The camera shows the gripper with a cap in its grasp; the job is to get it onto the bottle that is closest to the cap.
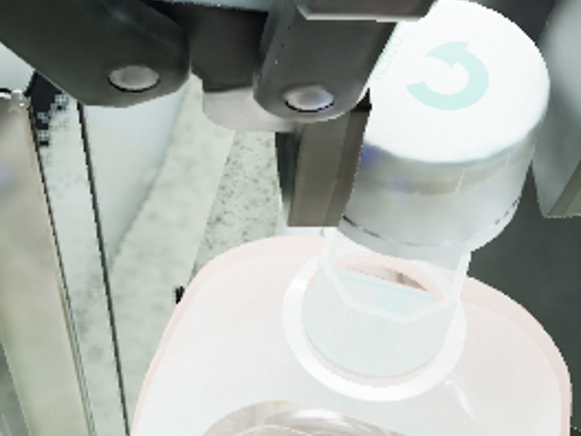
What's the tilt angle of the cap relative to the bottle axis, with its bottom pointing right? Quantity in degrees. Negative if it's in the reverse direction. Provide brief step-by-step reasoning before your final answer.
Bottom at [412, 173]
20 mm back along its center line: [431, 87]
If it were straight, that would be at [433, 86]
The difference has a component of 2.5 px left
At about 7.64 px/mm, that's 2.5 / 7.64 = 0.3 mm
Its back end leans asin(0.3 / 20) = 1° that way, so its bottom points right
Answer: 1

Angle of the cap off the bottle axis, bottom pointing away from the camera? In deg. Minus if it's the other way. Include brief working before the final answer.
If it were straight, the cap would be seen about 37° from end-on
It's seen about 36° from end-on
Its back end leans 37 - 36 = 1° towards the camera, so its bottom points away from the camera
Answer: 1

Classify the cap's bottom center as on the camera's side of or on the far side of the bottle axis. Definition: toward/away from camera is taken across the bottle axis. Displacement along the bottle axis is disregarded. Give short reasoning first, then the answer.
Bottom at [412, 173], bottle at [395, 256]
Gap along the axis ≈ 25.5 mm
Pushed straight on, it lands at [391, 264]
Its miss has a component of 8.4 px towards the camera
Scale that way ≈ 5.12 px/mm
Offset = 8.4 / 5.12 = 1.6 mm
Answer: Camera's side
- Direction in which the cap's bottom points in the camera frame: [0.04, 0.58, 0.82]
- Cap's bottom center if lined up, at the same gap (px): [417, 165]
